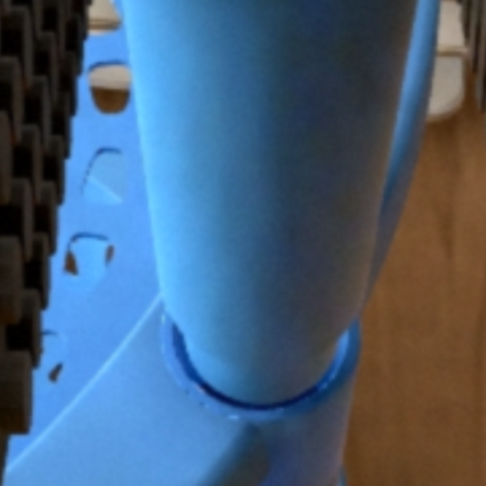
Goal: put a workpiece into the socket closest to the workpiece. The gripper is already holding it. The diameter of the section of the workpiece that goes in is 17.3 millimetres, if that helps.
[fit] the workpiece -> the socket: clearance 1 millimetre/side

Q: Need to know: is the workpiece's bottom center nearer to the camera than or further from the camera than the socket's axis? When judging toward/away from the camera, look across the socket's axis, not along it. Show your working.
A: Bottom at (261, 332), socket at (260, 331)
Gap along the axis ≈ 3.1 mm
Pushed straight in, it lands at (261, 345)
Its miss has a component of 14.0 px nearer to the camera
Scale that way ≈ 7.81 px/mm
Offset = 14.0 / 7.81 = 1.8 mm
Final answer: Nearer
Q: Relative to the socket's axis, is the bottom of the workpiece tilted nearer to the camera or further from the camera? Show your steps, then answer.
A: If it were straight, the workpiece would be seen about 28° from end-on
It's seen about 20° from end-on
Its tail end leans 28 - 20 = 8° nearer to the camera, so its bottom points further from the camera
Final answer: Further
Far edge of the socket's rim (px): (262, 257)
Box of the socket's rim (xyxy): [174, 257, 345, 409]
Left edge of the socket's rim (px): (174, 329)
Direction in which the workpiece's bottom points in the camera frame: [-0.04, 0.34, 0.94]
